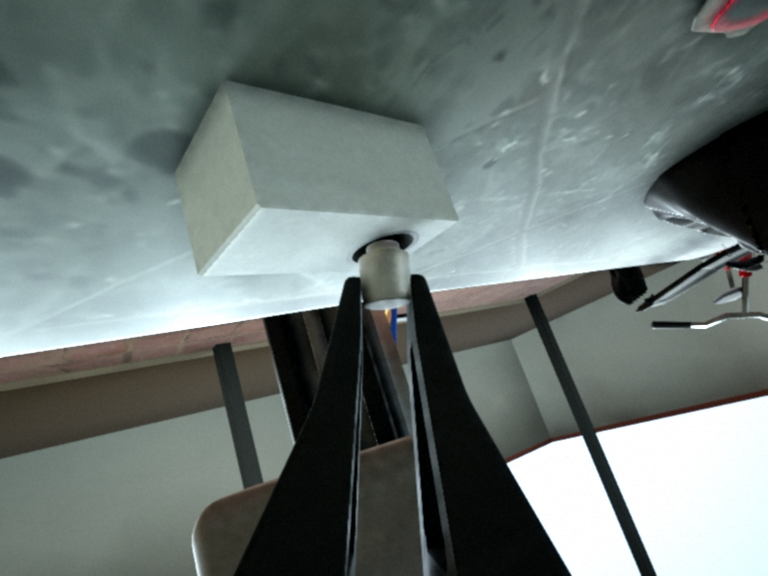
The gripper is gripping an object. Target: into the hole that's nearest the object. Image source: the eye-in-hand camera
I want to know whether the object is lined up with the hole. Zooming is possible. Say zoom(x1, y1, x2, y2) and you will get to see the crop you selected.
zoom(290, 190, 440, 340)
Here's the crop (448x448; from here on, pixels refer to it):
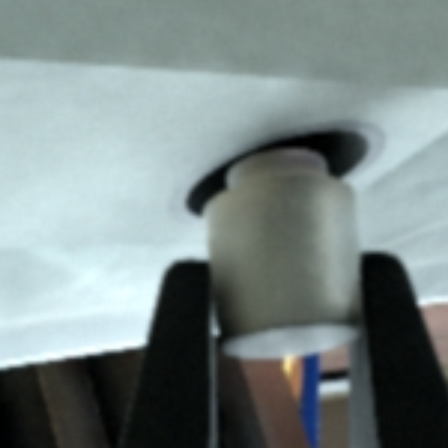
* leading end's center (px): [276, 165]
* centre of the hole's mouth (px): [277, 176]
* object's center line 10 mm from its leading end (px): [290, 284]
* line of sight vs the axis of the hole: 70°
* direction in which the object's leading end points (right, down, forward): [-0.11, -0.96, 0.26]
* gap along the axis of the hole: 1.3 mm
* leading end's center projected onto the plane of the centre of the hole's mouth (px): [271, 150]
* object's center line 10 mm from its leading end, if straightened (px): [314, 279]

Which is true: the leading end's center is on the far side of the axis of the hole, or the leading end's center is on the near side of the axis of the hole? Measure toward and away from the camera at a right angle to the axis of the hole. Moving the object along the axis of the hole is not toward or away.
near side
